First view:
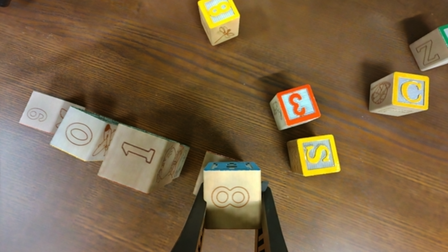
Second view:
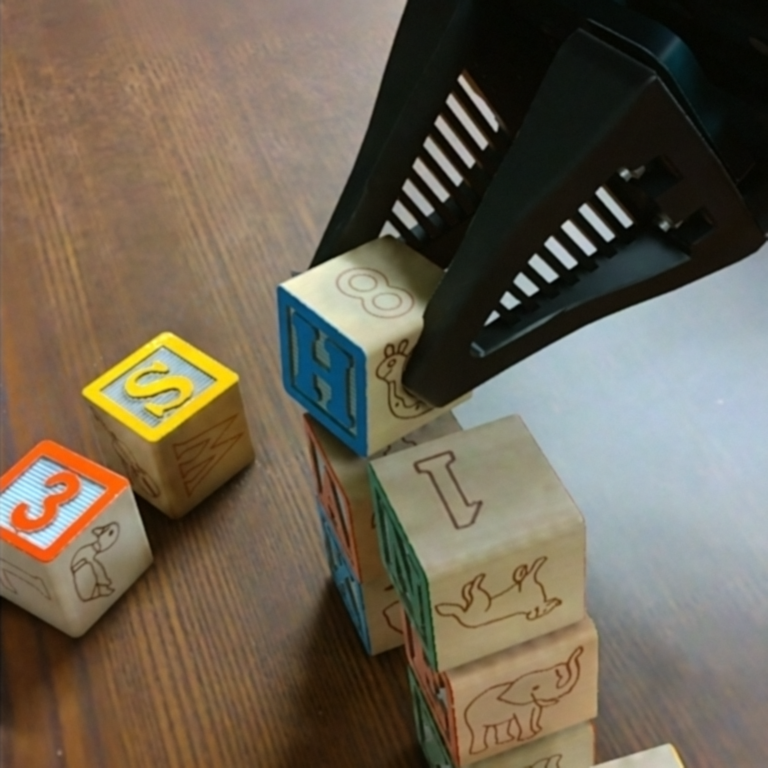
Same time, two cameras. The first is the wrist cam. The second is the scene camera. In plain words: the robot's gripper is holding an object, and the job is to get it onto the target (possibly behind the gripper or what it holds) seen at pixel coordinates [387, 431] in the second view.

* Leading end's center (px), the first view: [231, 185]
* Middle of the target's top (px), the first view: [220, 179]
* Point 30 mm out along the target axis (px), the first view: [218, 185]
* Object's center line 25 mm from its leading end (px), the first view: [232, 196]
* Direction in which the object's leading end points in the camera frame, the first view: [0.03, 0.04, 1.00]
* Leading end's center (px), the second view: [377, 395]
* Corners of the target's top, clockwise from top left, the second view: [300, 410], [426, 367], [479, 452], [345, 500]
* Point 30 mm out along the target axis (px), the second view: [374, 327]
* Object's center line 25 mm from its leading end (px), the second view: [376, 305]
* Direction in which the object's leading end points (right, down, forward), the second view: [0.00, 0.76, 0.65]
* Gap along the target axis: 3 mm
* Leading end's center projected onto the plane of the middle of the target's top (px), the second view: [378, 405]
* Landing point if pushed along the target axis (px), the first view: [231, 184]
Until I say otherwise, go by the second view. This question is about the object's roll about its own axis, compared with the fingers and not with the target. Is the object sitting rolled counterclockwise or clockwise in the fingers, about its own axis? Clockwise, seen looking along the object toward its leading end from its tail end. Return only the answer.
Counterclockwise
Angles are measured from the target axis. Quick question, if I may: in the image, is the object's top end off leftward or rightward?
It is off 5° rightward.
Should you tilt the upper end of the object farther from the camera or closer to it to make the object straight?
closer
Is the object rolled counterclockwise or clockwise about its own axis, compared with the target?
Counterclockwise
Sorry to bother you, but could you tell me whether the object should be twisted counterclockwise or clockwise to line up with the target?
Clockwise
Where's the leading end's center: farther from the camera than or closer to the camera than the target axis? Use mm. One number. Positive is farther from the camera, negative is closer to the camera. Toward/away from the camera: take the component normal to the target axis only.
8
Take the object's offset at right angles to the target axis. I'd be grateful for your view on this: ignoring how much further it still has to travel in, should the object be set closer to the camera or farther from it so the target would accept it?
closer
